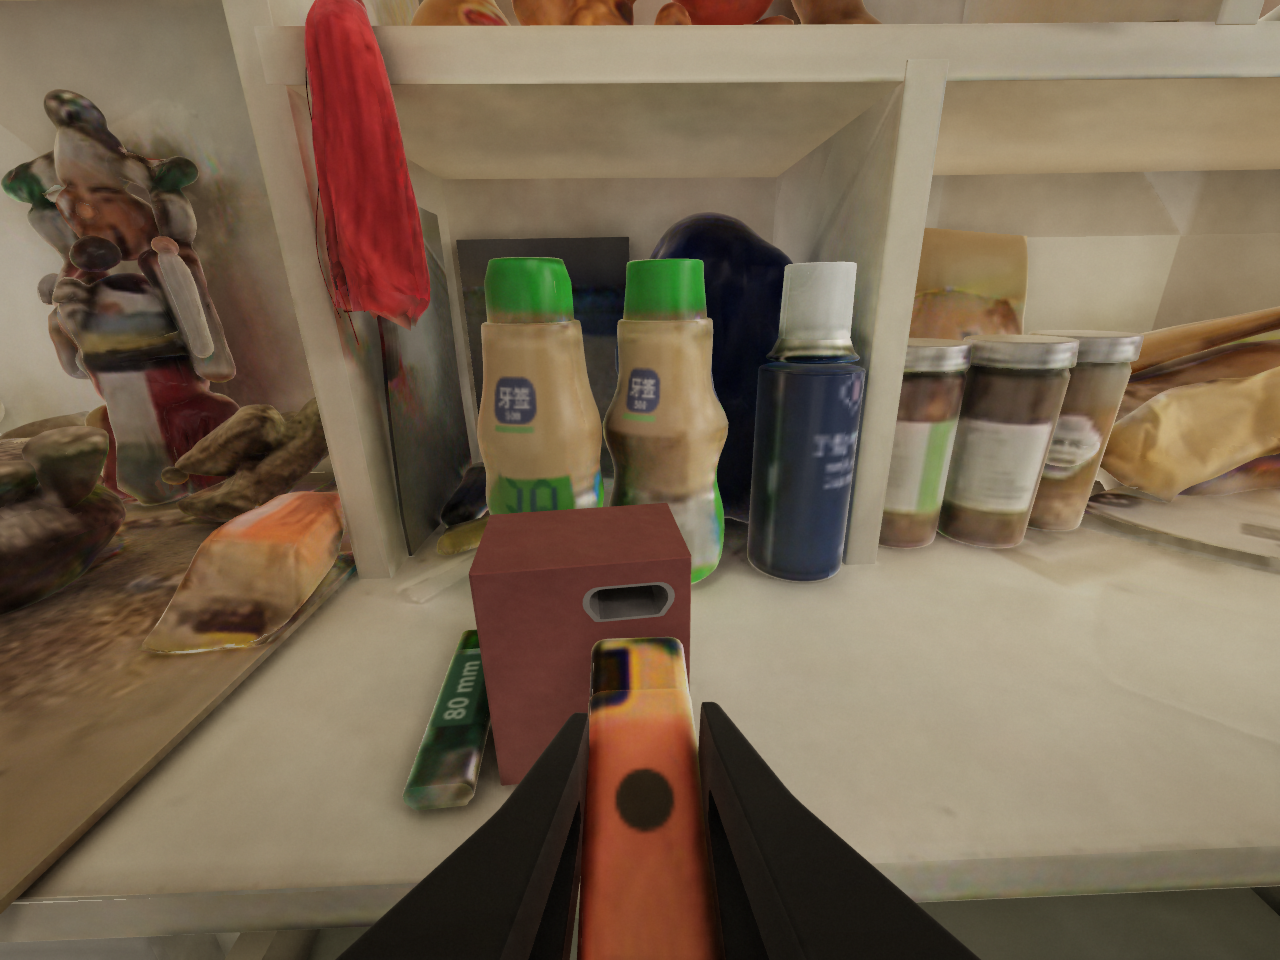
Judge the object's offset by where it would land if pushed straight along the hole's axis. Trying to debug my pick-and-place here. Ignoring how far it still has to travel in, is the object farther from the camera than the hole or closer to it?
Closer
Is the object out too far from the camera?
No
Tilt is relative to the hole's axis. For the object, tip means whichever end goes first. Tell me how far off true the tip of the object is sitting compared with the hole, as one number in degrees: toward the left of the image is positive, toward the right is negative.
-7°
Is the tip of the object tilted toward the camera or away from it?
toward
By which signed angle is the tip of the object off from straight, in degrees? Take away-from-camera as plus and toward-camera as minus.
-14°
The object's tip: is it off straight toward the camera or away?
Toward, by 14°.
